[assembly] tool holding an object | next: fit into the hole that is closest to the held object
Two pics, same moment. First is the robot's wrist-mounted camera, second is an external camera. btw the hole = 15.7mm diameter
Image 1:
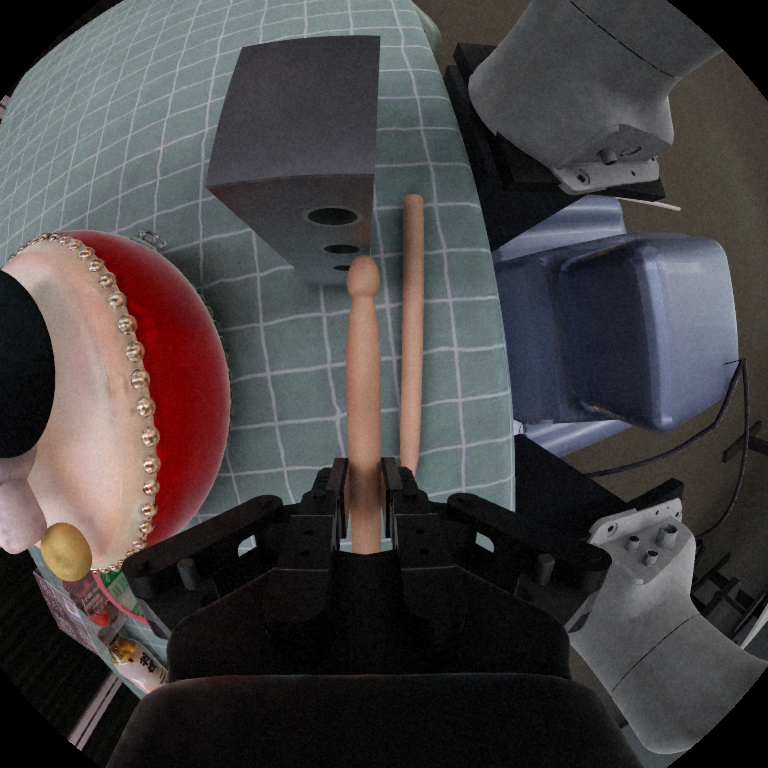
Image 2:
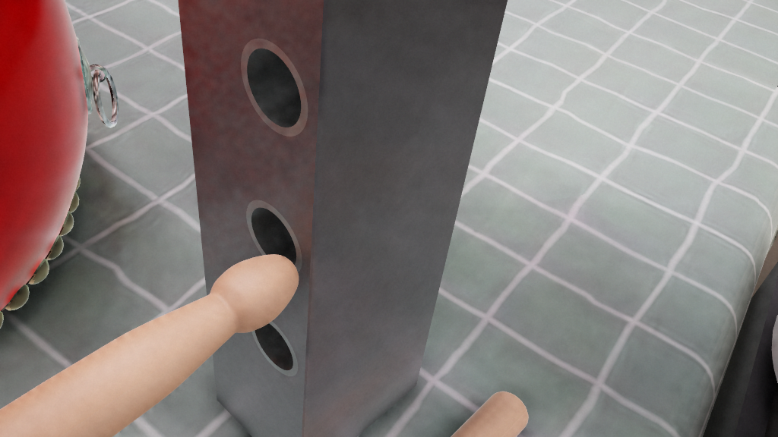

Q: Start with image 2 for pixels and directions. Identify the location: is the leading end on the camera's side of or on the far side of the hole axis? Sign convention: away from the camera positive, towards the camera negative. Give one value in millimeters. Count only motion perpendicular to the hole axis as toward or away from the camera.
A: -5.7

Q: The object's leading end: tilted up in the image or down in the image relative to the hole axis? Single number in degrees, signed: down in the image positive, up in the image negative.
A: -1
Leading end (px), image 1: (363, 255)
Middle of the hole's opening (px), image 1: (341, 249)
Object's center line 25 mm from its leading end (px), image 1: (363, 312)
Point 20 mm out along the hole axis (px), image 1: (340, 293)
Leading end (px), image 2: (291, 267)
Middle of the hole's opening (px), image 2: (273, 238)
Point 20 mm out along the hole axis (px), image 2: (200, 281)
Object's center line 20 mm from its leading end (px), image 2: (217, 316)
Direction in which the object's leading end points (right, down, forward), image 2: [0.67, -0.46, 0.58]
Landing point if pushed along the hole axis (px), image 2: (301, 261)
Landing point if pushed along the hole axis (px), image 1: (363, 249)

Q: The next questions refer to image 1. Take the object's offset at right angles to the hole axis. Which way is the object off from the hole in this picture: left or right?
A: right

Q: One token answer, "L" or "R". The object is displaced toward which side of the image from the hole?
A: R
